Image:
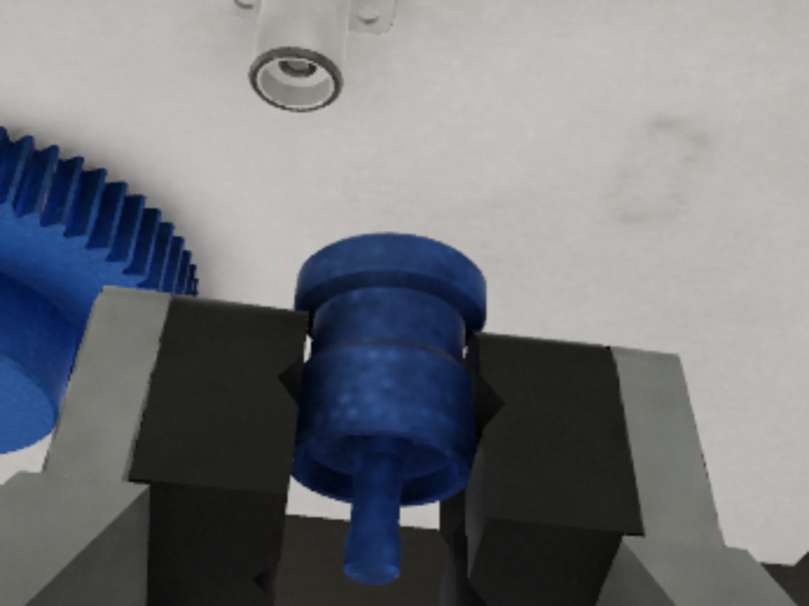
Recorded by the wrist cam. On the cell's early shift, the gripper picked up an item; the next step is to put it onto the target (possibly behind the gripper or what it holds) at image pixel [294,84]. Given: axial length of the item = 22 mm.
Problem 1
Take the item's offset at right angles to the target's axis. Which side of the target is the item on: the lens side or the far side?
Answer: the lens side

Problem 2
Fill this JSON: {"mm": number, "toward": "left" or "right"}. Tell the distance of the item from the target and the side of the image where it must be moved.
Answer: {"mm": 9.5, "toward": "left"}

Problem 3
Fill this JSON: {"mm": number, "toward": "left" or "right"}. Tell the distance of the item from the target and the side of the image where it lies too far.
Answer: {"mm": 9.5, "toward": "right"}
